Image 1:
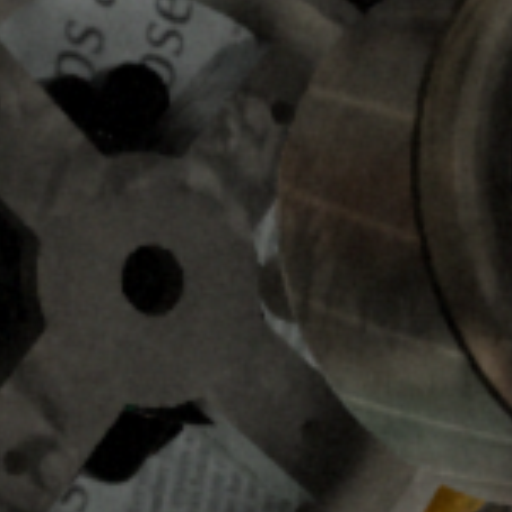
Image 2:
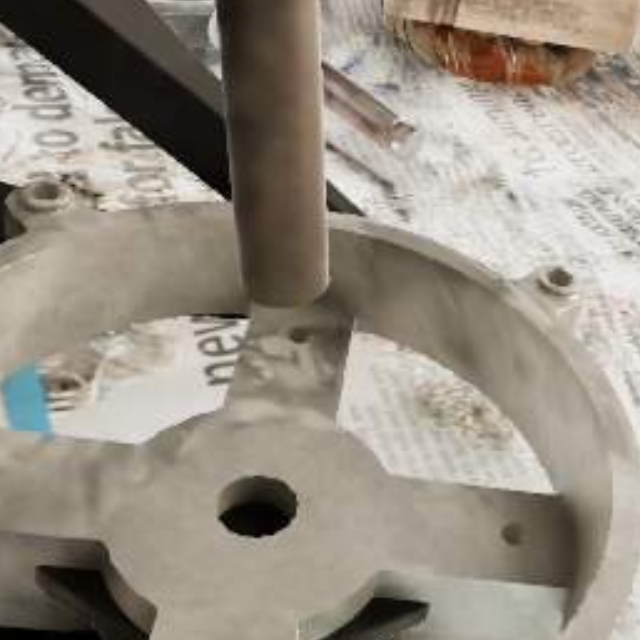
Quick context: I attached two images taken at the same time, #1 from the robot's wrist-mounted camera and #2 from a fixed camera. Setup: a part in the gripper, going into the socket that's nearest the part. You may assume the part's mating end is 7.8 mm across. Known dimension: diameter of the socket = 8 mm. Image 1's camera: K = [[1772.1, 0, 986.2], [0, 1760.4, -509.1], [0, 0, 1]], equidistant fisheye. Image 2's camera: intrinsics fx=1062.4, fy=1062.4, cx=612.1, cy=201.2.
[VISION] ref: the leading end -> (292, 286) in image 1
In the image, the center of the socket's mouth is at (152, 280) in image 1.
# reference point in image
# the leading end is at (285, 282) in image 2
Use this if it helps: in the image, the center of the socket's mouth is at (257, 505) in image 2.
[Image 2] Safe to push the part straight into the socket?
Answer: No. Swing the part's tail end 9 degrees right, pivoting on its leading end. Then guide it straight in.
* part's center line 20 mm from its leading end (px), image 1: (387, 267)
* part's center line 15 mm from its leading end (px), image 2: (276, 139)
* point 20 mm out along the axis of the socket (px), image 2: (277, 366)
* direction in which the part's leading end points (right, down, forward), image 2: [-0.11, 0.84, 0.53]
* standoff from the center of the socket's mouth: 30 mm
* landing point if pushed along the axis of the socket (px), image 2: (253, 505)
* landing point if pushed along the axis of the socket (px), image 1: (150, 277)
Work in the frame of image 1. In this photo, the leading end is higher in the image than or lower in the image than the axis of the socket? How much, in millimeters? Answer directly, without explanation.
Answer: 0 mm
